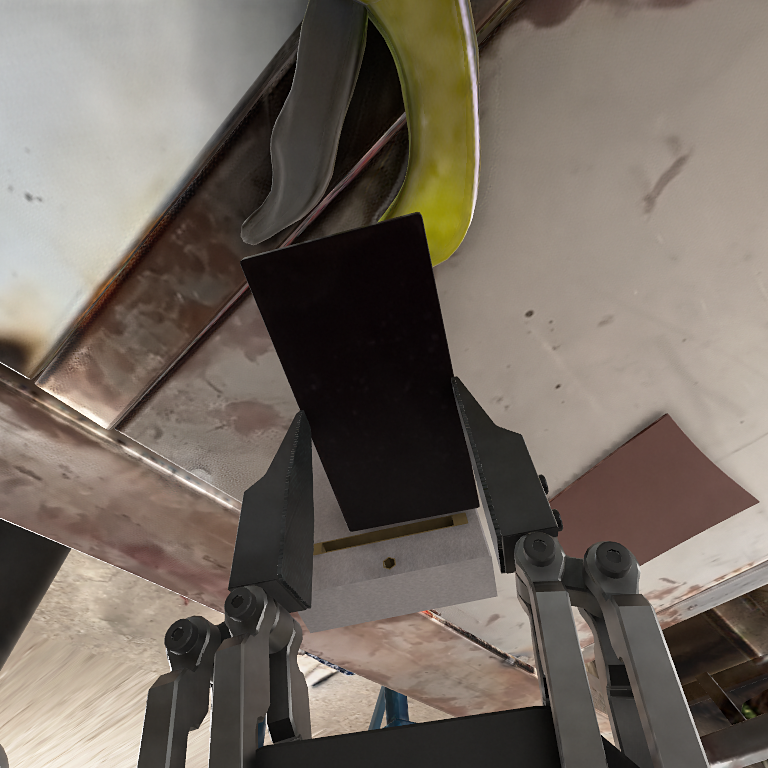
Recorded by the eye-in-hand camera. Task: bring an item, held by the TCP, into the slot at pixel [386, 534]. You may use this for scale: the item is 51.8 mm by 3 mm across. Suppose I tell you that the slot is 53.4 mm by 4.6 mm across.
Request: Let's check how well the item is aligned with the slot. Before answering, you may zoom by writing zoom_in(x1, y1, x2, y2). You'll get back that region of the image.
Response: zoom_in(200, 180, 670, 650)
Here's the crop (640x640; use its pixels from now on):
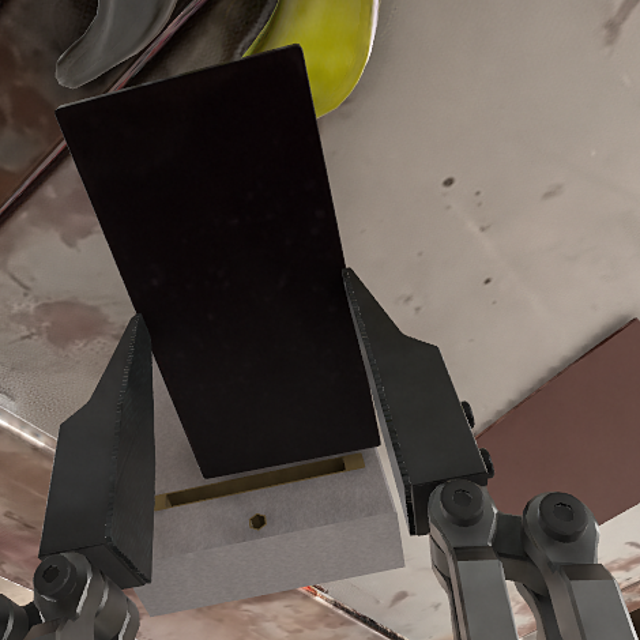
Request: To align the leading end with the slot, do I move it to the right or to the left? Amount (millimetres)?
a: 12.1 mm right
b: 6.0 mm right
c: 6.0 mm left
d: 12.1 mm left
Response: d
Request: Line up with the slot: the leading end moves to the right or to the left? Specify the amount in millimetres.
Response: 12.1 mm left
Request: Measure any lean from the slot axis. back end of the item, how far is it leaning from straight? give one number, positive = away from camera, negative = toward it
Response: +4°
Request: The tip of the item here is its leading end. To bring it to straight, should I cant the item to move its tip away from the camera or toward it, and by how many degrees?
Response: Tip away from the camera, 4°
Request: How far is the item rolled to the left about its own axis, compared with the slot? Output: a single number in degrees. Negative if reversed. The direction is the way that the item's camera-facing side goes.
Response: 2
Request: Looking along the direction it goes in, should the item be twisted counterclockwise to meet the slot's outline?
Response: Yes.
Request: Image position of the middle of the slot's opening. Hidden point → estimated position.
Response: [254, 482]
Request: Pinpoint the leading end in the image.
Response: [291, 460]
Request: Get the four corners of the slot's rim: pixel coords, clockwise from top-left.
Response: [165, 494], [342, 457], [346, 470], [165, 507]
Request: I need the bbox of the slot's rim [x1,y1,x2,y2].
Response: [165, 457, 346, 507]
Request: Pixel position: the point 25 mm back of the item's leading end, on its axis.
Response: [271, 394]
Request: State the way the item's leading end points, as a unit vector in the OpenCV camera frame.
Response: [0.24, 0.84, 0.49]
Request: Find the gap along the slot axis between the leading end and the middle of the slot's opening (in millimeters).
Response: 4.8
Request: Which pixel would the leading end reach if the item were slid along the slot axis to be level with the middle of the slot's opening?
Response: [294, 470]
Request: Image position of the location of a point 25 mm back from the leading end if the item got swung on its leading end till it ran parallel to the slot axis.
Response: [273, 399]
